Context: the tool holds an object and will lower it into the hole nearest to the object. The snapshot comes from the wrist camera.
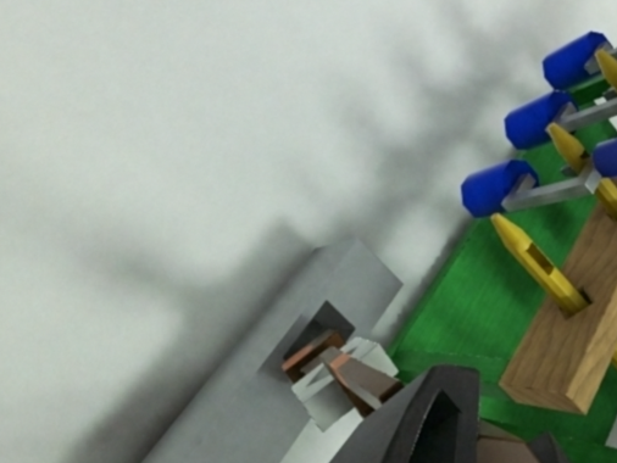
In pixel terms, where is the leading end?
[313, 358]

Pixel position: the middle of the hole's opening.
[320, 342]

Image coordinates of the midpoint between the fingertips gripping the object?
[489, 417]

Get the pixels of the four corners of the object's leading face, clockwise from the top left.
[280, 365], [329, 328], [346, 352], [298, 390]

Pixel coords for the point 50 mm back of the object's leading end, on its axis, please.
[342, 381]

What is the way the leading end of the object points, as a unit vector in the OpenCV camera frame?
[-0.15, 0.15, 0.98]

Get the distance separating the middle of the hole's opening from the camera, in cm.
20.1 cm

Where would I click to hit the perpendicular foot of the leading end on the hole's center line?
[329, 343]

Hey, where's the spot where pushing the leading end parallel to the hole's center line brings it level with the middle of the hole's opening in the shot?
[305, 357]

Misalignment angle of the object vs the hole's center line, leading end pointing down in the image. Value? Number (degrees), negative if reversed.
-4

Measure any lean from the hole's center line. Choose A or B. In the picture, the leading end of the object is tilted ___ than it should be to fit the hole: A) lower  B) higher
B

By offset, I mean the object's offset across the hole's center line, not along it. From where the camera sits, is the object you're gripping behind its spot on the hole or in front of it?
In front

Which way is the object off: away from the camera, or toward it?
toward

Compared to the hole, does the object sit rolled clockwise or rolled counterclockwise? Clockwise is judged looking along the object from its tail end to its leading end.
Clockwise

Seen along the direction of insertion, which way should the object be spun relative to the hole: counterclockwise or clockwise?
It should be spun counterclockwise.

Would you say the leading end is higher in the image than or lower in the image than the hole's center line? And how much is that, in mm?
Lower, 5.6 mm

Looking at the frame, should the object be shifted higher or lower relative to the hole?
Higher

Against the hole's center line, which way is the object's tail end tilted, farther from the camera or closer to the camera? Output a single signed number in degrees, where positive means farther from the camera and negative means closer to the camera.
-17

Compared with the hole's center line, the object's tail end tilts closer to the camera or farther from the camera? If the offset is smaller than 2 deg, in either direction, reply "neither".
Closer
